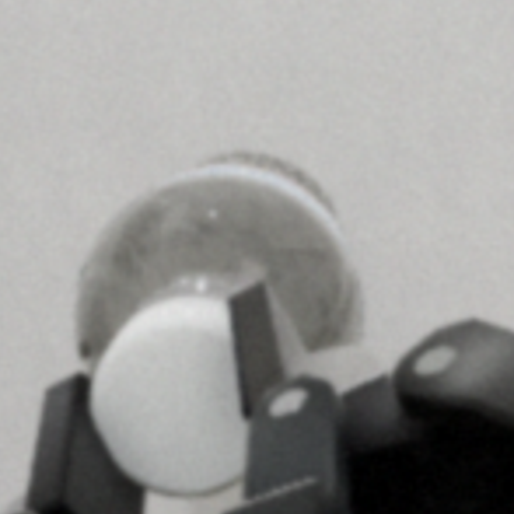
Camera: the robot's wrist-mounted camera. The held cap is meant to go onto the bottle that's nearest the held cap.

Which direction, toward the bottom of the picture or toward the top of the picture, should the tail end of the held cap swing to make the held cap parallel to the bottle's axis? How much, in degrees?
0°

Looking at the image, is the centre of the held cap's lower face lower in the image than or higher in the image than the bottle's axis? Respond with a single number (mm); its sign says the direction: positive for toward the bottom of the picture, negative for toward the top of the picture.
-1.8

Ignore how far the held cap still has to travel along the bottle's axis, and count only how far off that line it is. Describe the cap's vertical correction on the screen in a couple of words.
Move it down

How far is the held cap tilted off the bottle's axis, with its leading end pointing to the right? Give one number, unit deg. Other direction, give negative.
0
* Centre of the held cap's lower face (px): (192, 387)
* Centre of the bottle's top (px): (201, 363)
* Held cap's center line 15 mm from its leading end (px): (182, 411)
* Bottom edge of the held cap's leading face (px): (193, 473)
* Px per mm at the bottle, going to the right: 5.2
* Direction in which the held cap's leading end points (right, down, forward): [0.05, -0.24, 0.97]
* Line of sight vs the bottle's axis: 13°

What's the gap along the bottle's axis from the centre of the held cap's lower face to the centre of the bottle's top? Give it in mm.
Can't tell exactly from nearly end-on: probably 14 to 37 mm. A side view would settle it.
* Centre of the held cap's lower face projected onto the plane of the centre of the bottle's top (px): (204, 354)
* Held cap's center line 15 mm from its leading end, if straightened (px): (183, 410)
